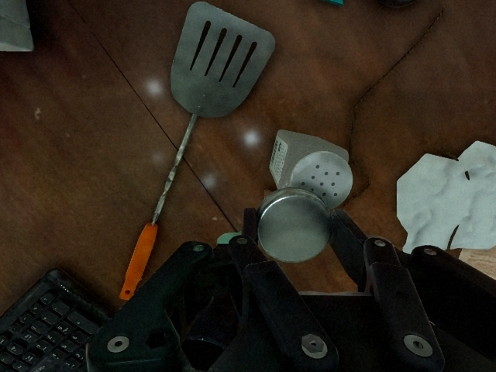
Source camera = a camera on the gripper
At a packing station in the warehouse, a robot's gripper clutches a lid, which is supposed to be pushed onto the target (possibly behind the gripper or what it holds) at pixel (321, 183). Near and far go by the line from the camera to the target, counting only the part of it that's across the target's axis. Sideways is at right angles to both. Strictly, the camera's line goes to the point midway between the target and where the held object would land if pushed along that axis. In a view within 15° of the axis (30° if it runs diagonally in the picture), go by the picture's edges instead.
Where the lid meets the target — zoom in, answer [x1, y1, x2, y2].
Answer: [170, 70, 400, 300]
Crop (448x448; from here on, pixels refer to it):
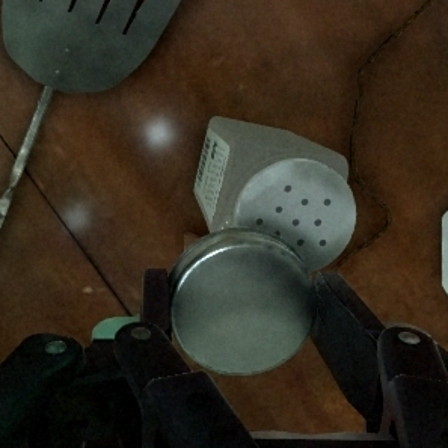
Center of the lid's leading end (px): (237, 295)
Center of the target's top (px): (296, 220)
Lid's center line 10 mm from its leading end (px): (243, 310)
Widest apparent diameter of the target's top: 125 px
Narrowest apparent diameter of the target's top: 112 px
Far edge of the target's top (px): (324, 269)
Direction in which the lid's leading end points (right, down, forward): [-0.01, -0.31, 0.95]
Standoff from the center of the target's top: 0.015 m
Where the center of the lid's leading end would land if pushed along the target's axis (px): (230, 277)
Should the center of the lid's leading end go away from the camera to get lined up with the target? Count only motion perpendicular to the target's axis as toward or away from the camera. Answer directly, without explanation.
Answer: No
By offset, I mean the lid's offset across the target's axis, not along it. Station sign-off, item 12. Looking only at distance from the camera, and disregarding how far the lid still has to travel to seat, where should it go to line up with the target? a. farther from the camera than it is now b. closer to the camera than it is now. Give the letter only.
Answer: b
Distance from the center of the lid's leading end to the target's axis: 0.028 m
